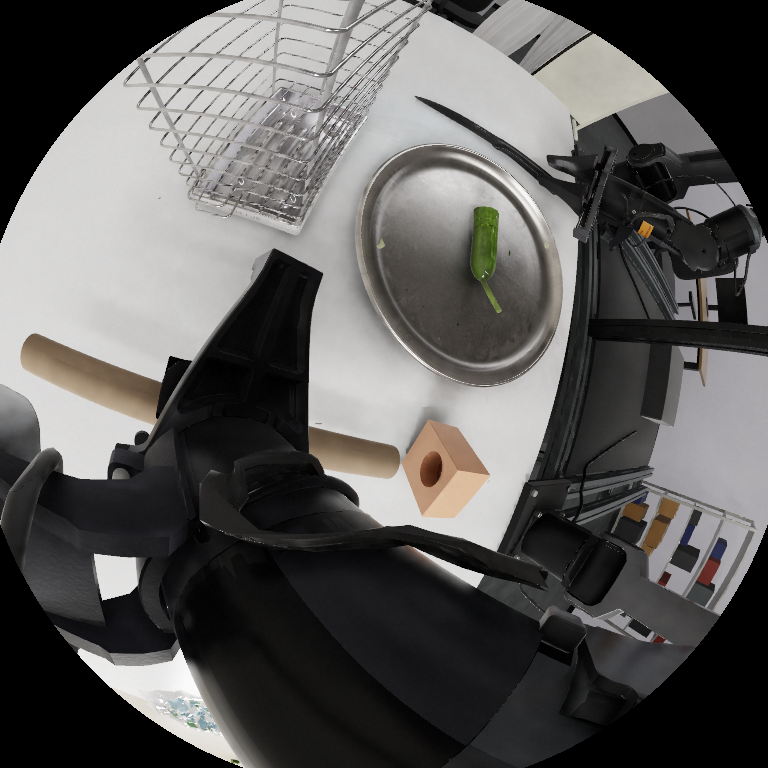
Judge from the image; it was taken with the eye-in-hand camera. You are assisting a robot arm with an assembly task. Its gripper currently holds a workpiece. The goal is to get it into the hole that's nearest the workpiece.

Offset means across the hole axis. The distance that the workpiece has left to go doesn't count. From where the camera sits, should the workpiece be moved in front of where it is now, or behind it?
in front

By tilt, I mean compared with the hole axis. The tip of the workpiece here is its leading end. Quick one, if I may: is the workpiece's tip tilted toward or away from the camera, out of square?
Away

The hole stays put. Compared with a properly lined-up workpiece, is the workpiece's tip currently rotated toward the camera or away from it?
The tip is rotated 6° away from the camera.

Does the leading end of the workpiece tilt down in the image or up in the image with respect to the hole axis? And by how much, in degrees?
Up, 1°
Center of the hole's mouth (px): x=430, y=469
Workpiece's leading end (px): x=391, y=462
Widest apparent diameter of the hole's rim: 37 px
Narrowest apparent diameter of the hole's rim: 21 px
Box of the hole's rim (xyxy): [420, 450, 442, 487]
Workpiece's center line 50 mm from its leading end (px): x=329, y=450
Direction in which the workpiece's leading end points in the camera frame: [0.84, 0.28, 0.47]
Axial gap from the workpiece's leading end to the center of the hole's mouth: 33 mm
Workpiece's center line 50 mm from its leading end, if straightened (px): x=327, y=448
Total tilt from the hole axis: 6°
